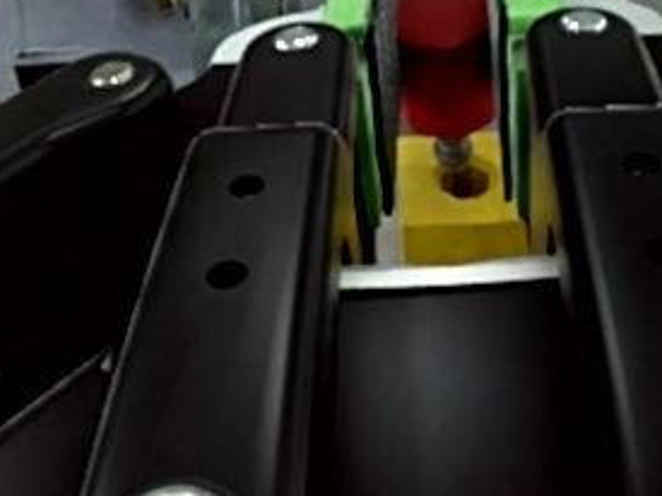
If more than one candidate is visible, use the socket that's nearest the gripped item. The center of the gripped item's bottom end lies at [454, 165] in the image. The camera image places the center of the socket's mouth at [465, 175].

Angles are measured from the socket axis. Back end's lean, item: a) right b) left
b
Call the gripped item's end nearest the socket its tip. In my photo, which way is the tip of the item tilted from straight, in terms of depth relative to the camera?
Away from the camera
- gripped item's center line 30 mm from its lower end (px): [444, 46]
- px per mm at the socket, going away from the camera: 3.8
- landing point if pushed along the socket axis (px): [454, 177]
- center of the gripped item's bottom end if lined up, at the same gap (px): [465, 164]
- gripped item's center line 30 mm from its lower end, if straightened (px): [456, 22]
